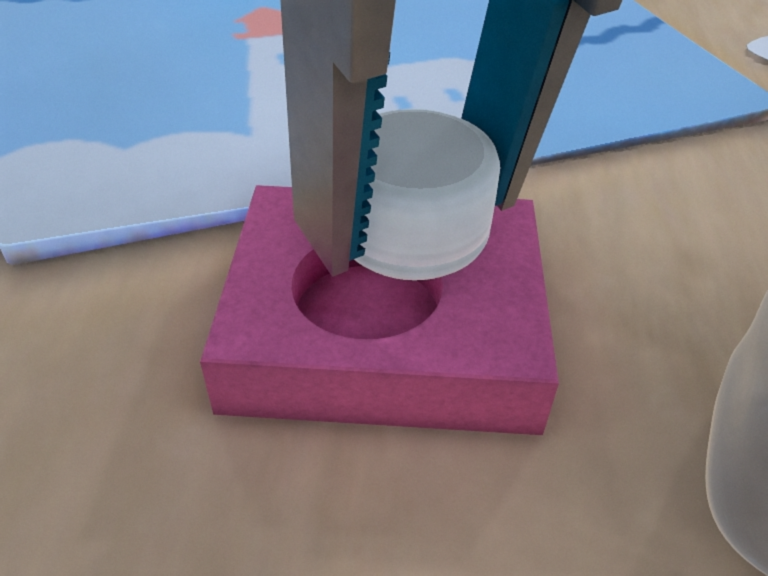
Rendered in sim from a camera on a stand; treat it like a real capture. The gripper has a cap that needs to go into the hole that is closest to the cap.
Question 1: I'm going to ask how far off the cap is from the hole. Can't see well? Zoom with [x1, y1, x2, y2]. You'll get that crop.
[170, 0, 620, 450]
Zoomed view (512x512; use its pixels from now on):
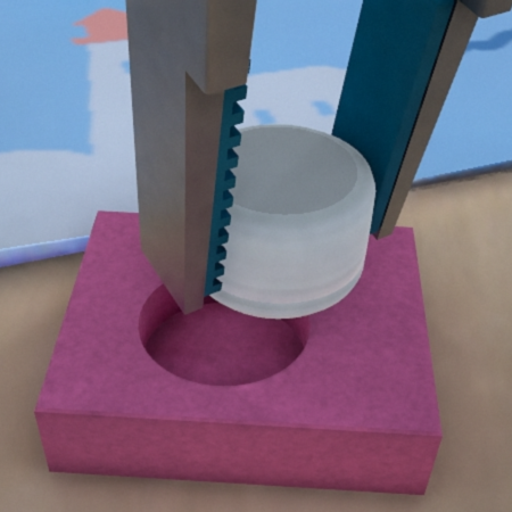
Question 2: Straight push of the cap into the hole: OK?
Not yet. Move the cap 10 mm to the left and 1 mm further from the camera. Then guide it straight in.
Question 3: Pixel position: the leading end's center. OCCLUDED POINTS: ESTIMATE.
(274, 265)
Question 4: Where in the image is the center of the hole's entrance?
(224, 321)
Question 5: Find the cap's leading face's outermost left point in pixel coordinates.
(191, 262)
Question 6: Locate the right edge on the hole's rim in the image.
(310, 324)
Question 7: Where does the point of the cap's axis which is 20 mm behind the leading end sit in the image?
(280, 176)
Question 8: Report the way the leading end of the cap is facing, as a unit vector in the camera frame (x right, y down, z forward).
[-0.02, 0.70, 0.71]
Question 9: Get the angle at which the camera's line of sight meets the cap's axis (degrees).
49°
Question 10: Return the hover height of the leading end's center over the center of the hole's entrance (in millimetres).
16 mm
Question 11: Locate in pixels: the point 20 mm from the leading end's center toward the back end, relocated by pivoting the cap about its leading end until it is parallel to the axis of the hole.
(280, 175)
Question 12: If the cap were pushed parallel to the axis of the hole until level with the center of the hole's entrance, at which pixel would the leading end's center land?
(271, 326)
